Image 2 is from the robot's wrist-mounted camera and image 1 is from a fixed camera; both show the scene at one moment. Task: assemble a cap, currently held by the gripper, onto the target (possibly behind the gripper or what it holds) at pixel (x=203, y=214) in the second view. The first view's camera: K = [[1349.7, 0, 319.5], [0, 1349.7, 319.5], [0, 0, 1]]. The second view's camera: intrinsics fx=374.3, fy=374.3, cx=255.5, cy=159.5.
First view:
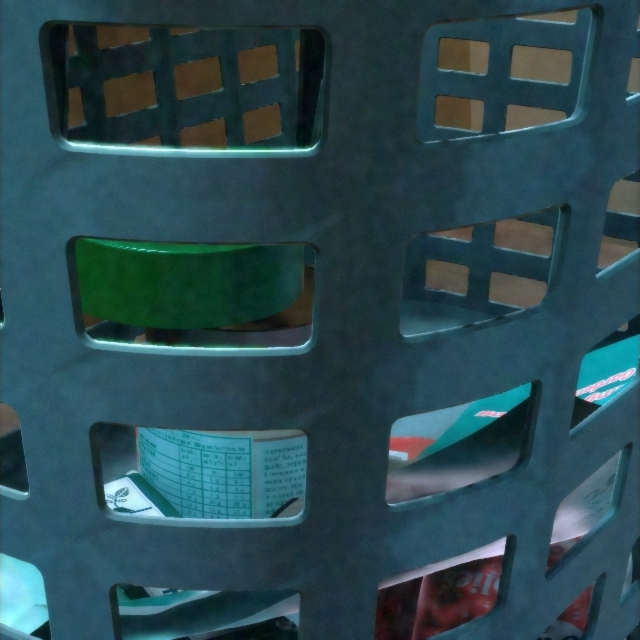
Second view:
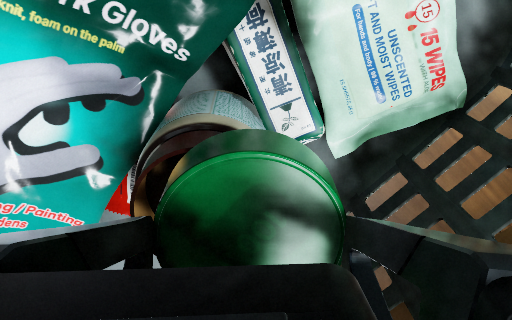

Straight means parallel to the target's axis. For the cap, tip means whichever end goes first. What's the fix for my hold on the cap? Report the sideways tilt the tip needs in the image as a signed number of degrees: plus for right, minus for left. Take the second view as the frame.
-2°
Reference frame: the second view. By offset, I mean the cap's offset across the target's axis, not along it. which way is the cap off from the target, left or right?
right
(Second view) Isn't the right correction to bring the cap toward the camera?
No
